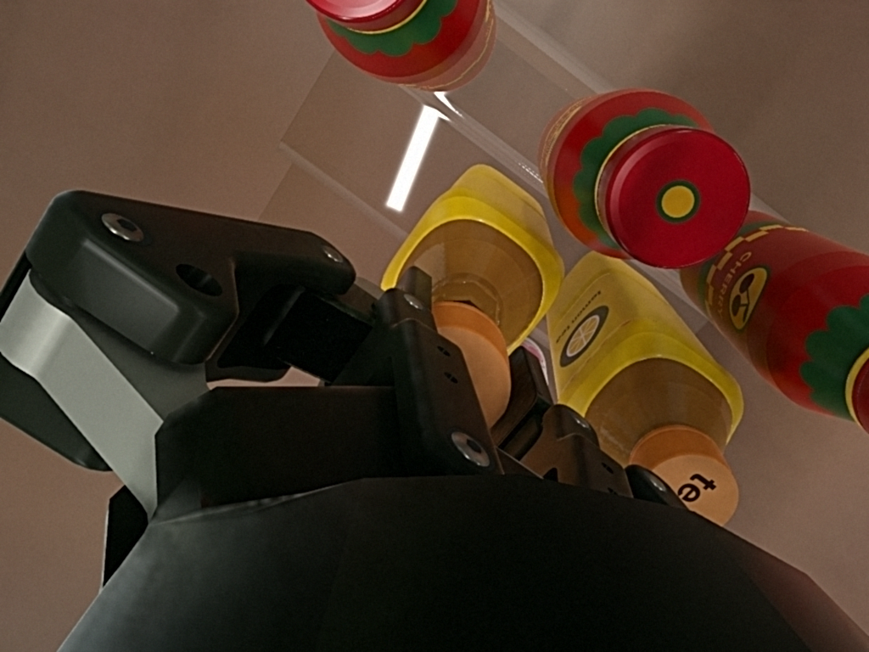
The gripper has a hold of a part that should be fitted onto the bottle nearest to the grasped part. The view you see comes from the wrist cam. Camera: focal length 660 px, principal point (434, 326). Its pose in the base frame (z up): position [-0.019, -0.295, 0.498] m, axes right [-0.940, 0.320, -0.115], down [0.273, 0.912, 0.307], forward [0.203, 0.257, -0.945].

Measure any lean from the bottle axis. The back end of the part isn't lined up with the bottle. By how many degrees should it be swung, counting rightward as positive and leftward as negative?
-4°
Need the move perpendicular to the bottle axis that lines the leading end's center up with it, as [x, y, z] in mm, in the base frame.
[1.2, 3.5, 0.0]
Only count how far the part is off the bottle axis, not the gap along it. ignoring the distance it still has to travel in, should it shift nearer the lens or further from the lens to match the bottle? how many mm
further from the lens, 4 mm
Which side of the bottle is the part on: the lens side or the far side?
the lens side
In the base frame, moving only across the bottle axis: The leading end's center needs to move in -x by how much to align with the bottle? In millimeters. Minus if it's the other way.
-1
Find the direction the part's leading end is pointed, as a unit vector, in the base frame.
[0.07, -0.02, -1.00]
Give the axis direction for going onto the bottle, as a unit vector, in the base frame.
[0.00, 0.00, -1.00]
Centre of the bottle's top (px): (457, 333)
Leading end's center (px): (448, 356)
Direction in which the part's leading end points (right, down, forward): [0.04, -0.31, 0.95]
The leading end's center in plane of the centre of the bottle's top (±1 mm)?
No
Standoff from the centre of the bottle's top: 31 mm
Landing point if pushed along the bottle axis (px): (457, 321)
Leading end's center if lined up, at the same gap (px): (447, 369)
